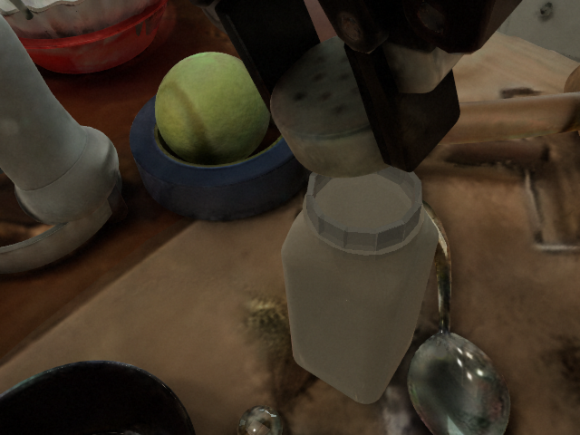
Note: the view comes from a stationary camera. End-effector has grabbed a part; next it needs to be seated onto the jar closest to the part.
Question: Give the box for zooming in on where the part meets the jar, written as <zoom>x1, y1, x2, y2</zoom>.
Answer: <zoom>240, 0, 510, 270</zoom>
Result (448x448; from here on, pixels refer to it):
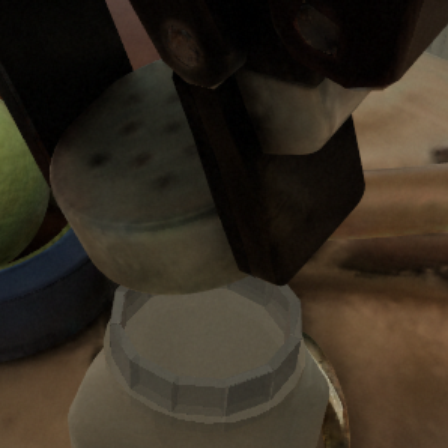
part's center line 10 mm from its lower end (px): (182, 158)
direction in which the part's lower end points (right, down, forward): [0.39, 0.57, 0.73]
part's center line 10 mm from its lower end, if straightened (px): (204, 153)
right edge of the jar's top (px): (304, 318)
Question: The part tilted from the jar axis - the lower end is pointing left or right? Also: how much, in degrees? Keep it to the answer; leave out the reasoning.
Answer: 19.2 degrees right
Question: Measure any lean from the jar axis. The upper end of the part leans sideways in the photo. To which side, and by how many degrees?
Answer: Left, 19.2°
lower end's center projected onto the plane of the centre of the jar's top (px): (195, 307)
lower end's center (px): (201, 203)
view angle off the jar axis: 43.8 degrees
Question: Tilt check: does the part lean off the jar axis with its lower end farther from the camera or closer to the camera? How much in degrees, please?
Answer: 5.3 degrees farther
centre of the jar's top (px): (205, 312)
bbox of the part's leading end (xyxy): [86, 117, 327, 299]
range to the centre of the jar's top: 17.0 cm
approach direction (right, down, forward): [0.05, 0.65, 0.76]
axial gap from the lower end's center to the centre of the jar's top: 25 mm
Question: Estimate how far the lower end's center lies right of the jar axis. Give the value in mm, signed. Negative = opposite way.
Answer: -2
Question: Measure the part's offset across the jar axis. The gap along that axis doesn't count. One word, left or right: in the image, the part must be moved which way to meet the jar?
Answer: right
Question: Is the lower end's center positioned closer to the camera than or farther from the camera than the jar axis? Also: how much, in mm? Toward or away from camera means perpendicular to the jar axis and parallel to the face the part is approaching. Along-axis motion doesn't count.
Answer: 1 mm farther
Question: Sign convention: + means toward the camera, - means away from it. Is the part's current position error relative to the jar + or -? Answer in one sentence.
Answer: The error is -.
